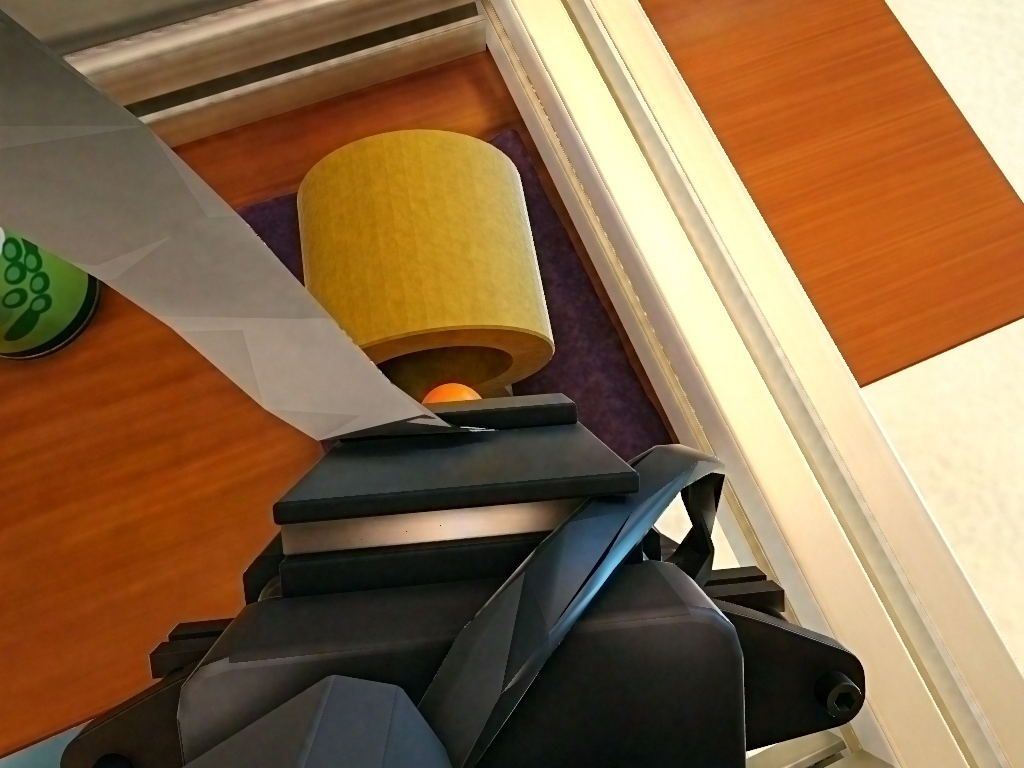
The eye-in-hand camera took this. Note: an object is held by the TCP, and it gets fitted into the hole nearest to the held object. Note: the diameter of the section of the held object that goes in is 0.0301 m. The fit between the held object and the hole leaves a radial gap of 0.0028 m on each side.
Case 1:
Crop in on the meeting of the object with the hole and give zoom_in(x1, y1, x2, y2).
zoom_in(270, 180, 600, 510)
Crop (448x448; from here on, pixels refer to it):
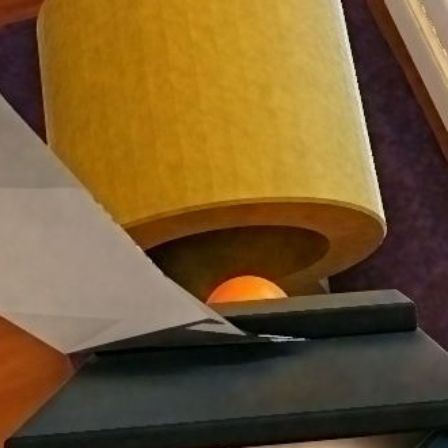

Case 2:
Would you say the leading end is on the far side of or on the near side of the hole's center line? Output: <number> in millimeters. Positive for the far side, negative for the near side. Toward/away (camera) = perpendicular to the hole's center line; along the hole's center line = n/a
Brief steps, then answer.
Leading end at (242,276), hole at (228,262)
Gap along the axis ≈ 6.8 mm
Pushed straight in, it lands at (236,235)
Its miss has a component of 25.3 px to the near side
Scale that way ≈ 1.84 px/mm
Offset = 25.3 / 1.84 = 13.8 mm
So: -13.8

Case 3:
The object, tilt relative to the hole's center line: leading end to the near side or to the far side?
Near side

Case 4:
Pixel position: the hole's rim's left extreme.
(124,277)

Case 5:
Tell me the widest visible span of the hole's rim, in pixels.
210

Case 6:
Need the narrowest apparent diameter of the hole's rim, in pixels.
61

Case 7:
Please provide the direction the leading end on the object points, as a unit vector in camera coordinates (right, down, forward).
[-0.13, -0.99, -0.05]

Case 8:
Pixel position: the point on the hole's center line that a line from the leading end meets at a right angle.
(234,299)
